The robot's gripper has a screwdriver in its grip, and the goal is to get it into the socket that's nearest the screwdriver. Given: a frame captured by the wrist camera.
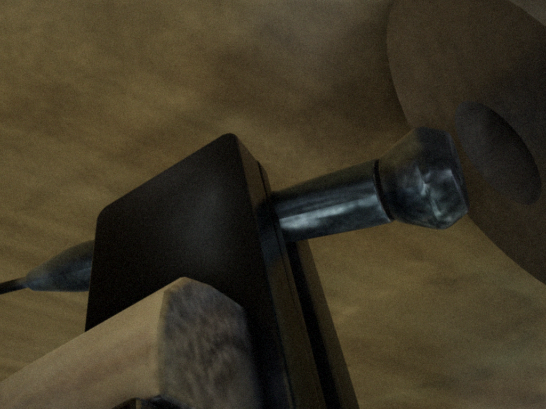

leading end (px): (461, 170)
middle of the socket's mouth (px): (494, 153)
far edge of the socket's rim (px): (474, 166)
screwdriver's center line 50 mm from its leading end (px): (107, 261)
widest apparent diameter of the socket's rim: 123 px
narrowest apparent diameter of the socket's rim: 54 px
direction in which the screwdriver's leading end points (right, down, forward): [0.87, -0.24, -0.43]
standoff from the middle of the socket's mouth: 4.1 mm
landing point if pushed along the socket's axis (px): (494, 149)
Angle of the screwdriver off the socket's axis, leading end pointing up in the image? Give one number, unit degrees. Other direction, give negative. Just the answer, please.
-19
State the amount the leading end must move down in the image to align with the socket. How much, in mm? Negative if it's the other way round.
0.4
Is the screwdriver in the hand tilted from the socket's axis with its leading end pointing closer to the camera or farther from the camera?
closer
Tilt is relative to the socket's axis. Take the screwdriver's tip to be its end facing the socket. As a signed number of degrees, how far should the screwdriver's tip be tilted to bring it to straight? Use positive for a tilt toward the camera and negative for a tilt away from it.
-25°
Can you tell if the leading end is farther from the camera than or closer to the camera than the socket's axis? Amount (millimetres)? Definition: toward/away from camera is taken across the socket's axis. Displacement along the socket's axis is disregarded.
closer, 0.6 mm
